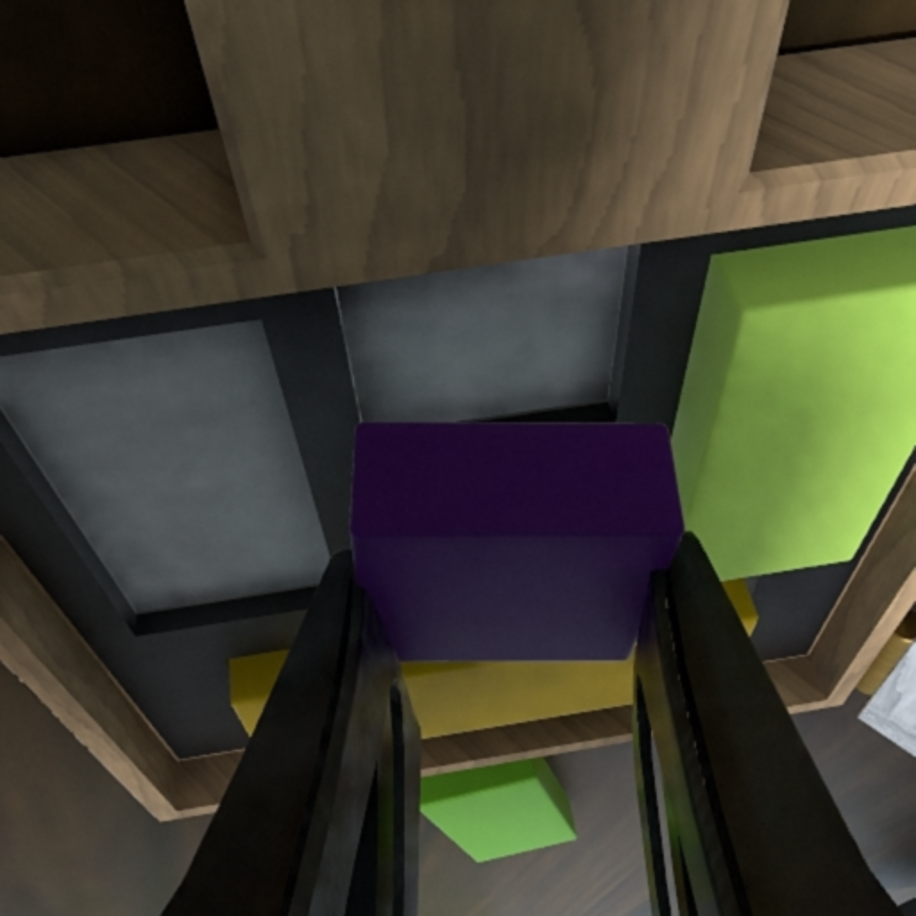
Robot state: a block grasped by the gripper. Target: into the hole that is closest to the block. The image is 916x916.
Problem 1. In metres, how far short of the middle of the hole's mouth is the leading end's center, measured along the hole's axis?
0.017 m
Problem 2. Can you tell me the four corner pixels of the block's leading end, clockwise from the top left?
(354, 418), (669, 419), (618, 567), (368, 567)
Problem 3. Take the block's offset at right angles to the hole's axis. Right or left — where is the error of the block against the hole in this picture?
Left
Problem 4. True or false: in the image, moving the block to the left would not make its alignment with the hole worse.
False
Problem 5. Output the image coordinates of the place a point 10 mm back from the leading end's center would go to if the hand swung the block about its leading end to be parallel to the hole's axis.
(522, 591)
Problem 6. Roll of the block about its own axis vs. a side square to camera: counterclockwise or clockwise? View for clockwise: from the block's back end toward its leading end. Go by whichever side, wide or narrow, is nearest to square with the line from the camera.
Clockwise
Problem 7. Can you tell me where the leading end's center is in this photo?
(502, 501)
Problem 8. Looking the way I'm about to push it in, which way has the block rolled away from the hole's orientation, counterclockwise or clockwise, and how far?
Clockwise, 4°.
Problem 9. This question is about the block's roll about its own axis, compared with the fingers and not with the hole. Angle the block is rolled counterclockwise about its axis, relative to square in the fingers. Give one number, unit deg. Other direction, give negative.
-8
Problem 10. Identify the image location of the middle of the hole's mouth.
(490, 359)
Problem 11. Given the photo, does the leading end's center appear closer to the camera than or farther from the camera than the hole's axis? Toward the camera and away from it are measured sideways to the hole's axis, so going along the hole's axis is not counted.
Farther
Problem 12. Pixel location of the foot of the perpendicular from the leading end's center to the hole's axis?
(521, 487)
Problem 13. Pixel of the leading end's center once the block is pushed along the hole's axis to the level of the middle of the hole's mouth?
(473, 373)
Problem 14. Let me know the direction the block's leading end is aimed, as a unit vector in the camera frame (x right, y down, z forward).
[-0.02, -0.83, 0.56]
